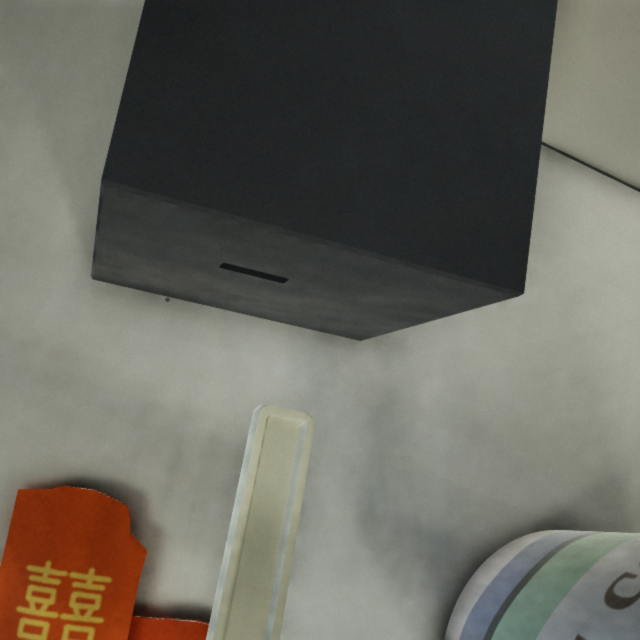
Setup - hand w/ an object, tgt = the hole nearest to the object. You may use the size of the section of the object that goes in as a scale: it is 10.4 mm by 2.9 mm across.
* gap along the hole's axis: 22 mm
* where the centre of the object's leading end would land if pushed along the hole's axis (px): (309, 274)

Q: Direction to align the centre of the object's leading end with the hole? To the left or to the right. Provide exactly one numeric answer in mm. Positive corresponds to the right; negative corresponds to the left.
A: -9

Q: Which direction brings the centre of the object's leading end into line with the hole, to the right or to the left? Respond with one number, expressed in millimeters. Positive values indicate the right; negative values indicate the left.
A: -9

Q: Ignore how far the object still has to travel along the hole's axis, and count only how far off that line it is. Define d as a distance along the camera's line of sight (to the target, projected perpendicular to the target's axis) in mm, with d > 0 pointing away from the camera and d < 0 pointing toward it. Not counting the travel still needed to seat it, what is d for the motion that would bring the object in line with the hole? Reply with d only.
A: 6

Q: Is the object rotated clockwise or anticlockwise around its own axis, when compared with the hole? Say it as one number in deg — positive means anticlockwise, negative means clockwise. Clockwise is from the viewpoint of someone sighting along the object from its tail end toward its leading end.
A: -5.7
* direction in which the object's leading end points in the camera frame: [0.17, -0.95, 0.25]
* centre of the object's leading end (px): (285, 409)

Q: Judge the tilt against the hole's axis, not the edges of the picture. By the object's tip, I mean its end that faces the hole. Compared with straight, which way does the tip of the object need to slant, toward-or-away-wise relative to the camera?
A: Toward the camera
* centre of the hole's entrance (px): (254, 273)

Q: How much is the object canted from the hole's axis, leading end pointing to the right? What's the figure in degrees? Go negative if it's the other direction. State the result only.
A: 0.7

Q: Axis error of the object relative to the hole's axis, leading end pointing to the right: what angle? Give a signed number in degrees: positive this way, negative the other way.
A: 0.7
